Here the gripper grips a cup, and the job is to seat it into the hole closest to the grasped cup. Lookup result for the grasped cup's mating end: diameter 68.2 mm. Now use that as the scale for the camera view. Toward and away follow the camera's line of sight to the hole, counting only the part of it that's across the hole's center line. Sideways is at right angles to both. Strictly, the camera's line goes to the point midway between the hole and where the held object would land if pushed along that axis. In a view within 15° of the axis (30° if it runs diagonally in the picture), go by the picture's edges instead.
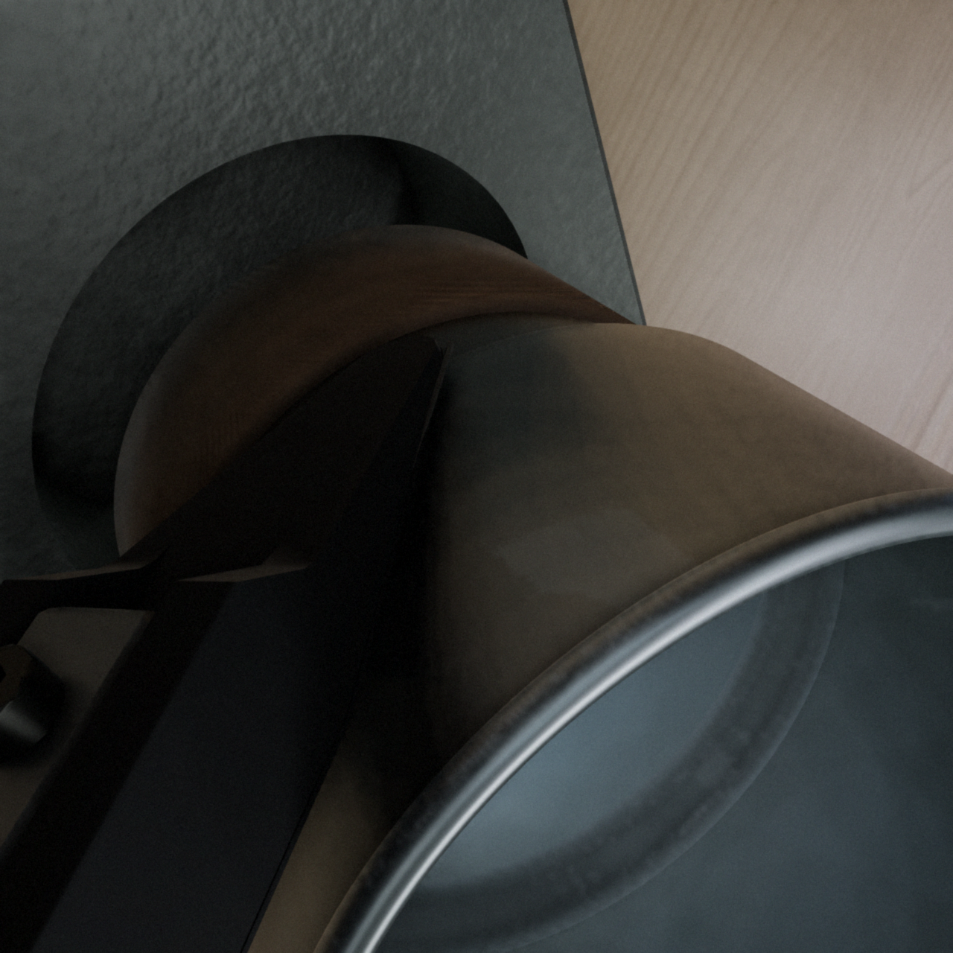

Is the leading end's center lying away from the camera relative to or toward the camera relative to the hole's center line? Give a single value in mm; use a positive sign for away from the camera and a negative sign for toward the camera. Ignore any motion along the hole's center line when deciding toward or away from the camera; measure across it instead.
8

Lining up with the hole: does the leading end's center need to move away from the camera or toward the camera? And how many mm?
toward, 8 mm

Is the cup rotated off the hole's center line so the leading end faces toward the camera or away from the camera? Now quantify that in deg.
away, 12°

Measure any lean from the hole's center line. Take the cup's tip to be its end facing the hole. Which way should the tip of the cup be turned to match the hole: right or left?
Left

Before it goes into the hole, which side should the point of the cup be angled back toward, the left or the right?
It should be angled back toward the left.
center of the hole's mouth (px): [315, 408]
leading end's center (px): [382, 481]
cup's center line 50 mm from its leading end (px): [567, 706]
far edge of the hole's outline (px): [440, 536]
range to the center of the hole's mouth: 15.2 cm
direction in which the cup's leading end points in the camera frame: [-0.42, -0.43, 0.80]
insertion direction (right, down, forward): [-0.55, -0.51, 0.66]
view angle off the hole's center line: 40°
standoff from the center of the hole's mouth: 10 mm
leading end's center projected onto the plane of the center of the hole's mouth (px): [345, 443]
